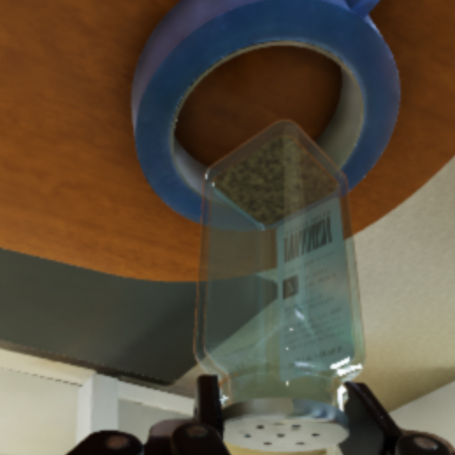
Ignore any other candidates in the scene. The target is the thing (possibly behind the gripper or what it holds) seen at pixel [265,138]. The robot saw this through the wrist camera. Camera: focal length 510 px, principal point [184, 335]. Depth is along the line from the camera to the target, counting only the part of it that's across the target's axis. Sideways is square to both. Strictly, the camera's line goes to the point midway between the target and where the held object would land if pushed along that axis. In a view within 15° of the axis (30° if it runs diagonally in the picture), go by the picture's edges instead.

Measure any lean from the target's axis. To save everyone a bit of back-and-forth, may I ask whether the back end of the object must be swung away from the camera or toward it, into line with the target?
Toward
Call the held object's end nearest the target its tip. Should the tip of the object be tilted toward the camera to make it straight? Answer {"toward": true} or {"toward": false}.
{"toward": false}
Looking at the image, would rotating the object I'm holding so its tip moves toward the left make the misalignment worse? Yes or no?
No
